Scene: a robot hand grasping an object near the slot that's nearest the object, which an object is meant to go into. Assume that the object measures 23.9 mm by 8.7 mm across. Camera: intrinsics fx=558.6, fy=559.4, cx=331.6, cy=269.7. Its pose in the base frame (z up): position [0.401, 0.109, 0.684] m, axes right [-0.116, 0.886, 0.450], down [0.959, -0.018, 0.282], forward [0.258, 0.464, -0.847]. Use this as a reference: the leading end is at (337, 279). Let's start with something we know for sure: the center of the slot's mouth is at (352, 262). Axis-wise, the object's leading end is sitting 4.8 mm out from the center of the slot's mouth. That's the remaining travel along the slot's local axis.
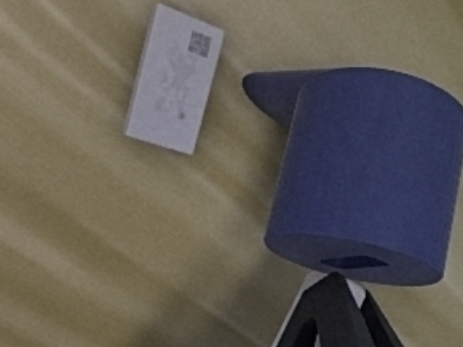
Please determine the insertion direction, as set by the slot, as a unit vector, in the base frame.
[-0.89, 0.29, -0.34]
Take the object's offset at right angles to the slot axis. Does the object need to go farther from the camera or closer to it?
Closer to the camera, by 3.6 mm.
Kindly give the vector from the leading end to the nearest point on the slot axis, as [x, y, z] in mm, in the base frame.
[-1.3, 1.0, 4.4]
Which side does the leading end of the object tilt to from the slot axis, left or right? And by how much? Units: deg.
14° right
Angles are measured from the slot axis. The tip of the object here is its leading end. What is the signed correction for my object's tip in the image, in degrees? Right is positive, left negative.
-14°
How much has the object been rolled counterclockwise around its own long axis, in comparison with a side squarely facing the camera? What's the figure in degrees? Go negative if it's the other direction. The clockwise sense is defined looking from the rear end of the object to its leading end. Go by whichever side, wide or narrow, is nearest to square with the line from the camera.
-32
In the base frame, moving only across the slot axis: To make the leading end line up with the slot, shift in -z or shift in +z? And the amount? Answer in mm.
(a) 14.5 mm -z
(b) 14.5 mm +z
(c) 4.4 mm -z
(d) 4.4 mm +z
d
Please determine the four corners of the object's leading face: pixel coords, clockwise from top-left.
(308, 268), (349, 277), (370, 290), (327, 280)
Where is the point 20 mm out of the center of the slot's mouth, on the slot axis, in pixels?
(337, 331)
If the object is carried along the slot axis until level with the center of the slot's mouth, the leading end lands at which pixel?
(341, 263)
